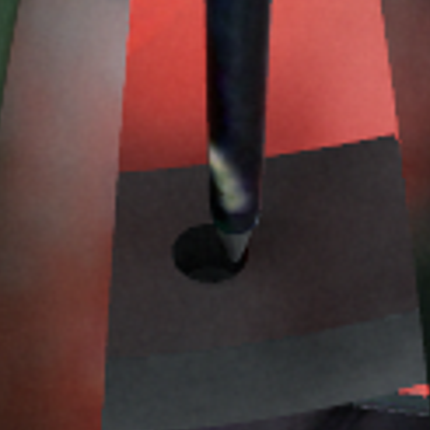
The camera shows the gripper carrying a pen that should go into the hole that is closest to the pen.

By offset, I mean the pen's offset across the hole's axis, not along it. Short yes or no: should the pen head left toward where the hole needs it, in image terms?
Yes
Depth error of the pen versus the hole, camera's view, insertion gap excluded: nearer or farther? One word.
nearer
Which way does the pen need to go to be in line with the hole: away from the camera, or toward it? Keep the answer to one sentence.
It needs to go away from the camera.
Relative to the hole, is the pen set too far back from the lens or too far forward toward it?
Too far forward toward the lens, 2.8 mm.
